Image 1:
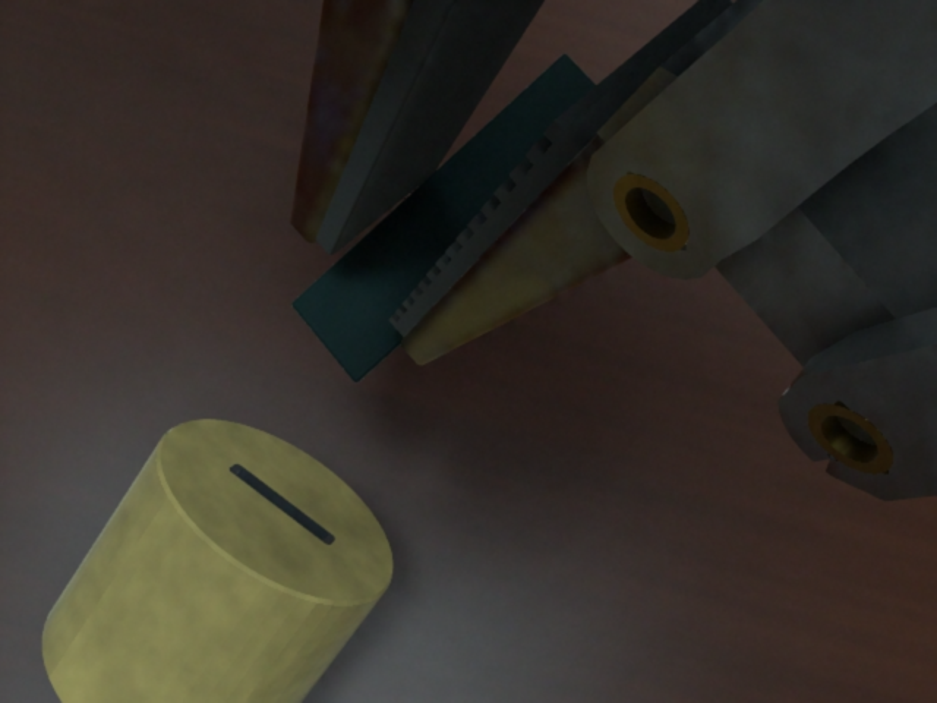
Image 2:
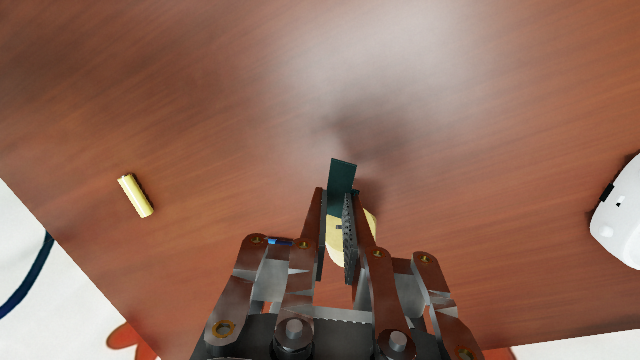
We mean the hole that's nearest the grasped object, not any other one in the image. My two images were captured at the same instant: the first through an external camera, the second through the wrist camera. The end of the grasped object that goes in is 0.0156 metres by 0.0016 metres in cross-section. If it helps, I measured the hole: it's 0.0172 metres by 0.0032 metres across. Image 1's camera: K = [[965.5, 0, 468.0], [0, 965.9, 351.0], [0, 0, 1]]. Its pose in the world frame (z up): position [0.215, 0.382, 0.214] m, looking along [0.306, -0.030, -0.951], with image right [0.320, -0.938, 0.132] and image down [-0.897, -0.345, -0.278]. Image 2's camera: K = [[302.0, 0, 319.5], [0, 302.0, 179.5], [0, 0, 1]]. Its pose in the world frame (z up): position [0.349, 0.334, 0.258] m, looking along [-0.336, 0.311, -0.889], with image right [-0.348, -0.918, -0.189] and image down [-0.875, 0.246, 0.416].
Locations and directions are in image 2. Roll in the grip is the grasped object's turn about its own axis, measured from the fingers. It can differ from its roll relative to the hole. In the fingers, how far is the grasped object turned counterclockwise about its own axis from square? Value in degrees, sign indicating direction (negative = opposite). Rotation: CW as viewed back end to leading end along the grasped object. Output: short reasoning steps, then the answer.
Across its leading end, its midline runs from (323, 212) to (344, 219)
Square in the fingers, that would run from (322, 214) to (344, 217)
So it's rolled about 14° clockwise
=> -14
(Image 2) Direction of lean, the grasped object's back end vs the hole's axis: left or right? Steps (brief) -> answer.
Leading end at (333, 215)
50 mm back along its center line: (343, 166)
If it were straight, that would be at (323, 175)
The difference has a component of 21.0 px right
At about 1.74 px/mm, that's 21.0 / 1.74 = 12.1 mm
Its back end leans asin(12.1 / 50) = 14° that way, so its leading end points left
=> Right
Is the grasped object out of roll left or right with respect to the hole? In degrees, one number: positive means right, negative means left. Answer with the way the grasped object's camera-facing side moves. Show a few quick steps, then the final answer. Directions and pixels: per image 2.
Across its leading end, its midline runs from (323, 212) to (344, 219)
Matched to the hole, that would run from (322, 214) to (344, 217)
So it's rolled about 11° left
=> -11
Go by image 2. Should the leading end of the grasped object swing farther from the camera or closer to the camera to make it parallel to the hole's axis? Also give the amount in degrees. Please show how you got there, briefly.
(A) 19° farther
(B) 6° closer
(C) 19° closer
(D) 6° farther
Leading end at (333, 215)
50 mm back along its center line: (343, 166)
If it were straight, that would be at (323, 175)
The difference has a component of 7.2 px farther from the camera
At about 1.4 px/mm, that's 7.2 / 1.4 = 5.1 mm
Its back end leans asin(5.1 / 50) = 6° that way, so its leading end points closer to the camera
=> D
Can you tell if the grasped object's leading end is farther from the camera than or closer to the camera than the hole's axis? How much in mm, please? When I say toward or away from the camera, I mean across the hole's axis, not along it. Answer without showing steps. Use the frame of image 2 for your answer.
1.4 mm closer
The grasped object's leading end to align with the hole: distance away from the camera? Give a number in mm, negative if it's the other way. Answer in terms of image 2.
+1.4
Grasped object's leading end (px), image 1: (323, 343)
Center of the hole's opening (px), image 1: (282, 503)
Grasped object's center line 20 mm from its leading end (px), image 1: (425, 251)
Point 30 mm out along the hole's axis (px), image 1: (388, 352)
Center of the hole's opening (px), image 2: (348, 227)
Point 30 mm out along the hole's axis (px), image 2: (345, 209)
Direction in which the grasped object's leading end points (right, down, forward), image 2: [-0.08, 0.67, 0.74]
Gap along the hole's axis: 26.2 mm
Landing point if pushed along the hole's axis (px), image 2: (337, 231)
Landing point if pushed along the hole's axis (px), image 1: (231, 479)
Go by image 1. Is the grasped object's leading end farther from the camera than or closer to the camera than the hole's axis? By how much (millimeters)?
2.3 mm closer
